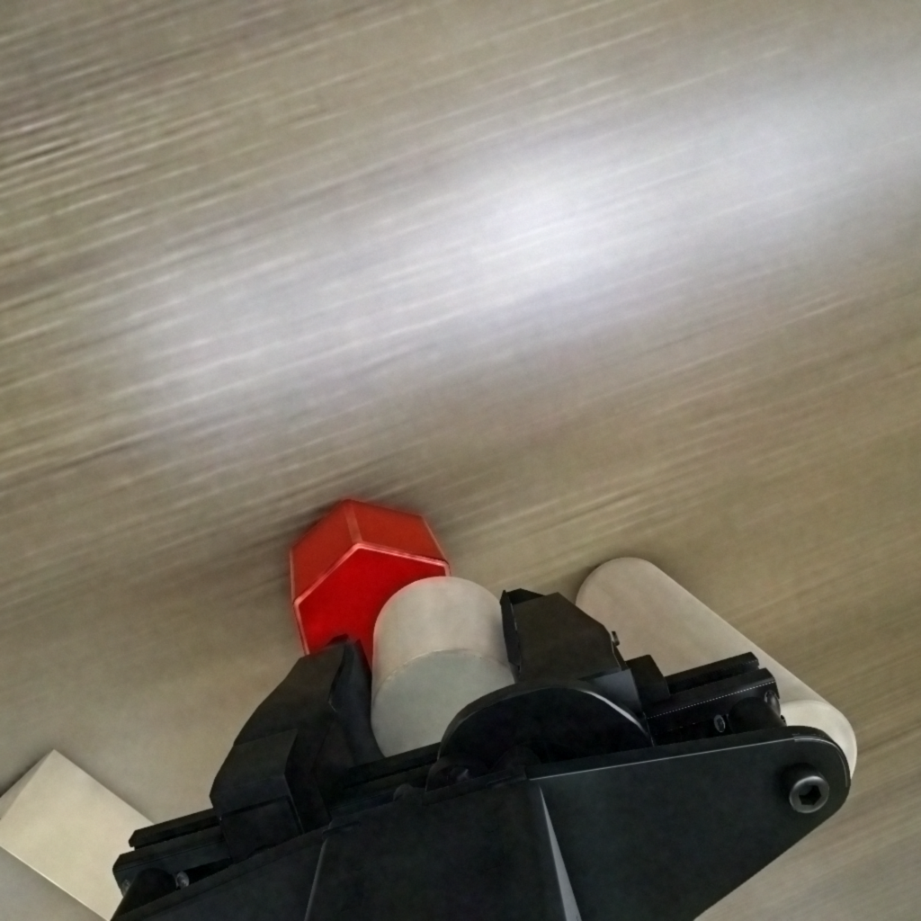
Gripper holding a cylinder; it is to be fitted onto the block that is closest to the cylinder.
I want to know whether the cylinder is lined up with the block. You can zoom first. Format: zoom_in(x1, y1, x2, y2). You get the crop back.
zoom_in(190, 340, 620, 770)
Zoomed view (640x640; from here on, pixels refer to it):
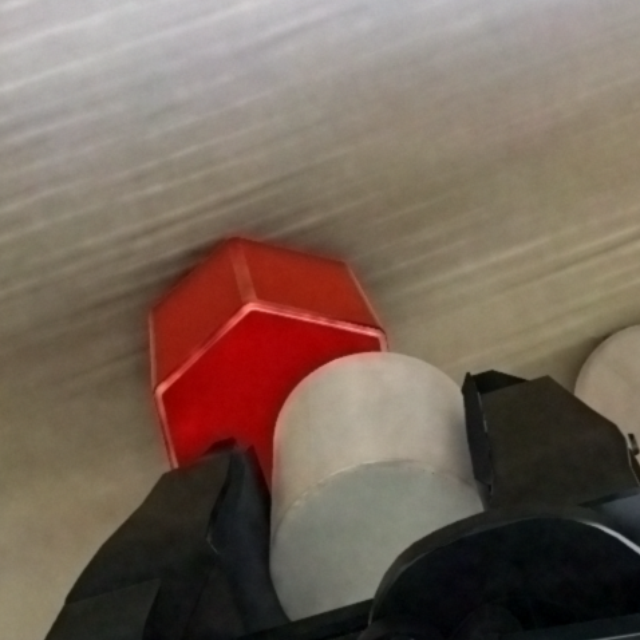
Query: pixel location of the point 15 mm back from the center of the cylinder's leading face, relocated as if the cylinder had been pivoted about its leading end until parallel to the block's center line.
(395, 487)
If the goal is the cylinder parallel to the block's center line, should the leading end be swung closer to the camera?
no
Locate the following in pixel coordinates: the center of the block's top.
(283, 422)
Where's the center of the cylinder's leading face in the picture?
(376, 440)
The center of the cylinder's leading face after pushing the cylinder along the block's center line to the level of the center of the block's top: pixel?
(353, 384)
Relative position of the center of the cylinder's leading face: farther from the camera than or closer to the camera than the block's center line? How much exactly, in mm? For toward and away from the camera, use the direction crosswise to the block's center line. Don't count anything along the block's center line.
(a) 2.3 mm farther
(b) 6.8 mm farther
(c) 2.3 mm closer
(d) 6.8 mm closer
c
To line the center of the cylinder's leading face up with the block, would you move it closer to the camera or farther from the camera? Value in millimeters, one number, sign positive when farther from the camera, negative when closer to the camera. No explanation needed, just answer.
2.3
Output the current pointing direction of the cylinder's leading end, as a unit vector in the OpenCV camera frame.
[-0.07, -0.33, 0.94]
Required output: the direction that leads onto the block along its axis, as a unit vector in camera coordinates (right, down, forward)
[-0.19, -0.22, 0.96]
